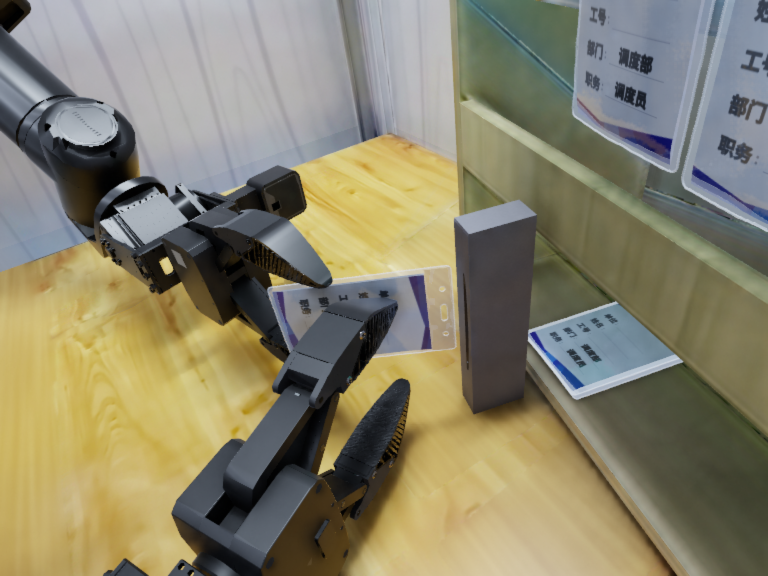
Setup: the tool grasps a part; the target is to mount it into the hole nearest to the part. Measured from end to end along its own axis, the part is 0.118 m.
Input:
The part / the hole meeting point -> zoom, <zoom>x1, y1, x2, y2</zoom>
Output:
<zoom>260, 160, 530, 430</zoom>
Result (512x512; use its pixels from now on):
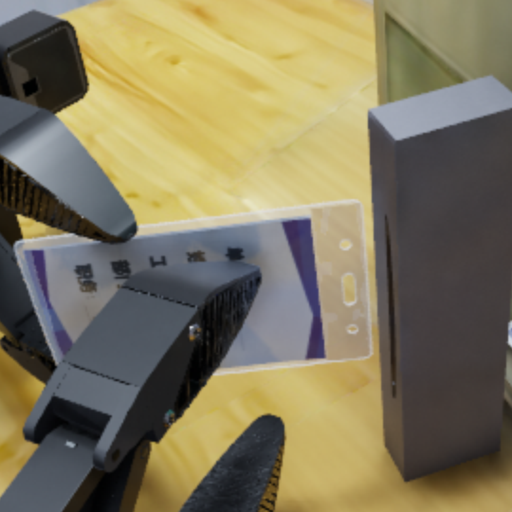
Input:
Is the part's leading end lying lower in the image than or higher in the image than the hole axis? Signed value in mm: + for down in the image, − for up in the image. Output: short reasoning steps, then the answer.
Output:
Leading end at (368, 285), hole at (391, 316)
Gap along the axis ≈ 8.8 mm
Pushed straight in, it lands at (391, 278)
Its miss has a component of 36.8 px up in the image
Scale that way ≈ 2.8 px/mm
Offset = 36.8 / 2.8 = 13.1 mm
Final answer: -13.1
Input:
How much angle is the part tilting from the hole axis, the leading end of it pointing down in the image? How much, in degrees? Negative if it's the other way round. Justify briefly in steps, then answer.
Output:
Leading end at (368, 285)
50 mm back along its center line: (227, 301)
If it were straight, that would be at (233, 327)
The difference has a component of 27.0 px up in the image
At about 2.88 px/mm, that's 27.0 / 2.88 = 9.4 mm
Its rear end leans asin(9.4 / 50) = 11° that way, so its leading end points down in the image
Final answer: 11
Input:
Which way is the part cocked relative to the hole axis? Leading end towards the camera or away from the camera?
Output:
towards
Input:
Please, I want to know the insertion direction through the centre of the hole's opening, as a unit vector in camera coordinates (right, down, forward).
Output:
[0.95, -0.28, 0.14]
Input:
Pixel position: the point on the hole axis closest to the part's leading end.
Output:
(369, 323)
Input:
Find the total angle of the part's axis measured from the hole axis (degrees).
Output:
16
